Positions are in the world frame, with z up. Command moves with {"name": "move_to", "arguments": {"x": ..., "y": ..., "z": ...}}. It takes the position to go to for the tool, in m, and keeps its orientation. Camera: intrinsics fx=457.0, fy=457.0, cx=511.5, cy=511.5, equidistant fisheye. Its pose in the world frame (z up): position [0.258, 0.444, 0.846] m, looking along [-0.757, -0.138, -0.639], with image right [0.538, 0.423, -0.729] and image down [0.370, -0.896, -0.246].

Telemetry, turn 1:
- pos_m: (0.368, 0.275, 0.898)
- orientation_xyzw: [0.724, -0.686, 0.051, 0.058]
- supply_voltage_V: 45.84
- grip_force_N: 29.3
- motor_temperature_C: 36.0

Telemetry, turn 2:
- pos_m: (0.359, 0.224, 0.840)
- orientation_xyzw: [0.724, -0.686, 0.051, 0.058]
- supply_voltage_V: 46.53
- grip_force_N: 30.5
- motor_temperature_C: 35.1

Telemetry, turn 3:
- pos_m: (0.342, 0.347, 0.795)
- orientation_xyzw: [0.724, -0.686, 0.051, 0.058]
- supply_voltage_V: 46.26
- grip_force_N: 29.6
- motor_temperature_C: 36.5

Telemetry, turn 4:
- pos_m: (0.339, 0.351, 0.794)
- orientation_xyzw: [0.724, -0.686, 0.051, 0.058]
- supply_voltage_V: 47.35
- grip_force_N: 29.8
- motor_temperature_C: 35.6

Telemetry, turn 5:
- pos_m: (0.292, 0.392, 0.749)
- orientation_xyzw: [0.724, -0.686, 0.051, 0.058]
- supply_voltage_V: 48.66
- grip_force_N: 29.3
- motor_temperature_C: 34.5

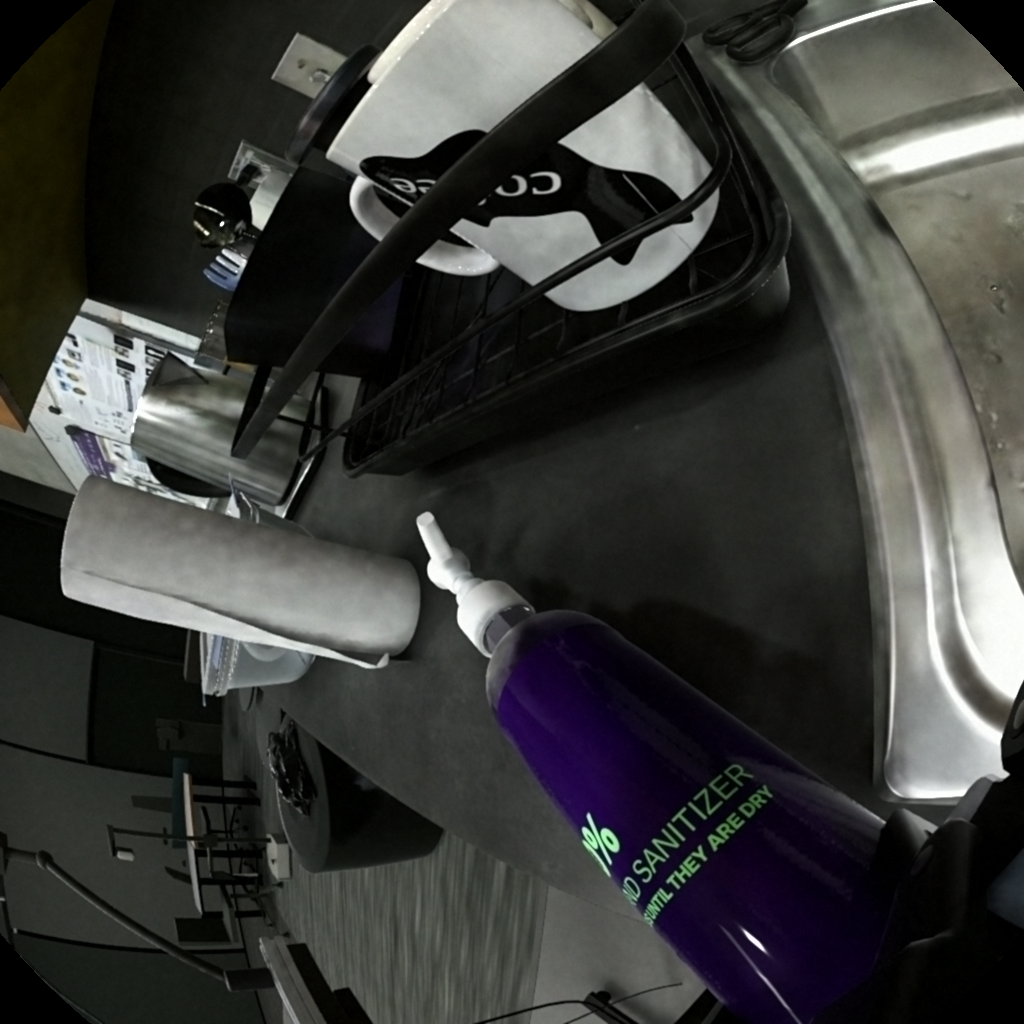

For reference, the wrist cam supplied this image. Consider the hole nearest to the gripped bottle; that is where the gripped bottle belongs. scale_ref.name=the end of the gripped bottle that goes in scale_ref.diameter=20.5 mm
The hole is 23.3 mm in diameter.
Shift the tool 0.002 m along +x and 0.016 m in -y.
{"name": "move_to", "arguments": {"x": 0.294, "y": 0.376, "z": 0.749}}

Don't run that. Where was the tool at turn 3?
(0.342, 0.347, 0.795)

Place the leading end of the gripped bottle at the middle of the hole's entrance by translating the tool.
{"name": "move_to", "arguments": {"x": 0.286, "y": 0.388, "z": 0.744}}
